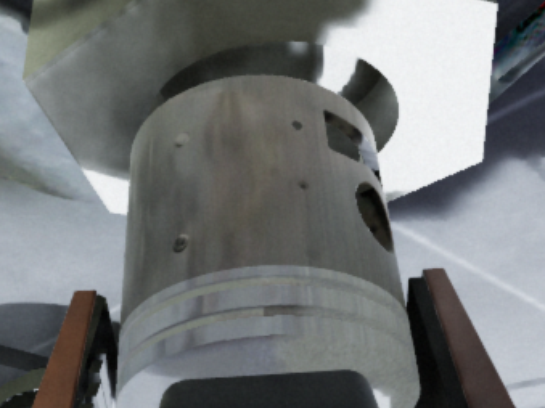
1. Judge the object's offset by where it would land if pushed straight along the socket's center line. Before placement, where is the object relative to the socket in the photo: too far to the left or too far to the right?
It's too far to the left.
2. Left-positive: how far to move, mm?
-5.2 mm
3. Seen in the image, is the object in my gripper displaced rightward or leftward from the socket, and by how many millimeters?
Leftward, 5.2 mm
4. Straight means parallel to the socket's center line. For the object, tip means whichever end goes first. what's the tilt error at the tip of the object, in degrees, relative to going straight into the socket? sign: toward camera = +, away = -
-6°
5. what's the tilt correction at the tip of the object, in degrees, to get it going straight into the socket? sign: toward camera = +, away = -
+6°
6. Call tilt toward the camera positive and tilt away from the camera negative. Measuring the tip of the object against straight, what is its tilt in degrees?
-6°
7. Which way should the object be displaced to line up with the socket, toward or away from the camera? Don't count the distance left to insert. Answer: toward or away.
toward
